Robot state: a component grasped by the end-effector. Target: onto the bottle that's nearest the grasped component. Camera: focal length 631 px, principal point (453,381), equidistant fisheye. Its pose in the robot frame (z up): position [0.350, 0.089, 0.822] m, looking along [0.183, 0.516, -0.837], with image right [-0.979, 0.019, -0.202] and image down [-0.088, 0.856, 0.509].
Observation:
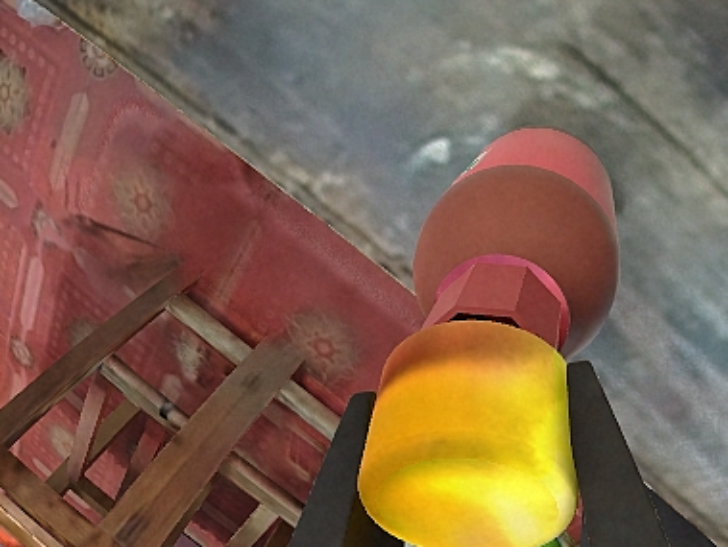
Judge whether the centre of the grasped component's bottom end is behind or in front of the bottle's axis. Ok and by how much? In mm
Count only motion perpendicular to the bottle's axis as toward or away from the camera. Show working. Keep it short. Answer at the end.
Leading end at (478,384), bottle at (483,371)
Gap along the axis ≈ 9.0 mm
Pushed straight on, it lands at (486,360)
Its miss has a component of 11.5 px toward the viewer
Scale that way ≈ 4.49 px/mm
Offset = 11.5 / 4.49 = 2.6 mm
=> 2.6 mm in front
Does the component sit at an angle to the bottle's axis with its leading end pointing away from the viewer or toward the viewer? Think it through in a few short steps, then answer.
If it were straight, the component would be seen about 33° from end-on
It's seen about 47° from end-on
Its rear end leans 47 - 33 = 14° away from the viewer, so its leading end points toward the viewer
=> Toward
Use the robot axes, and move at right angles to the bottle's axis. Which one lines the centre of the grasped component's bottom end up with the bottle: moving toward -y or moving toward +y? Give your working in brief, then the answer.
Move to the right ≈ 0.1 mm, along [-0.96, 0.27, 0.00]
Move away from the viewer ≈ 2.6 mm, along [0.27, 0.96, 0.00]
y: 0.1 × 0.27 + 2.6 × 0.96 = 2.5 mm
=> +y
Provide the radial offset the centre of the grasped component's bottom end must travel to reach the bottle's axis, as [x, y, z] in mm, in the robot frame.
[0.6, 2.5, 0.0]
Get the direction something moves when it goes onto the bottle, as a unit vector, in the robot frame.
[0.00, 0.00, -1.00]
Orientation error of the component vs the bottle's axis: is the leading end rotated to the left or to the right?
Left
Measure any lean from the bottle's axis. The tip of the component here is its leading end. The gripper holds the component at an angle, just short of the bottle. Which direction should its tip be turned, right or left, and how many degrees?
Right, 9 degrees
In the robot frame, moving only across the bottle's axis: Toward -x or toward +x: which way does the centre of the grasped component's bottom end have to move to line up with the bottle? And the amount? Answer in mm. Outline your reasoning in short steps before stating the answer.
Move to the right ≈ 0.1 mm, along [-0.96, 0.27, 0.00]
Move away from the viewer ≈ 2.6 mm, along [0.27, 0.96, 0.00]
x: 0.1 × -0.96 + 2.6 × 0.27 = 0.6 mm
=> 0.6 mm +x
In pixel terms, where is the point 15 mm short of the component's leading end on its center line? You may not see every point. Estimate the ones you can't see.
(472,452)
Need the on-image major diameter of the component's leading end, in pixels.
185
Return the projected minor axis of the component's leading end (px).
126
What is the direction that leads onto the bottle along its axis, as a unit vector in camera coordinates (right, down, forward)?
[0.20, -0.51, 0.84]
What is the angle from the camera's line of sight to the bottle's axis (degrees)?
31
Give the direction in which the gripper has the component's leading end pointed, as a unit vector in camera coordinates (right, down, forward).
[0.10, -0.73, 0.68]
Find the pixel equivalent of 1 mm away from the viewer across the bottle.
4.4
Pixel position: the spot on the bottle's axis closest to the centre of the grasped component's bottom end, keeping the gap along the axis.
(475,395)
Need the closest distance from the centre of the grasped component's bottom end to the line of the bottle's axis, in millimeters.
2.6
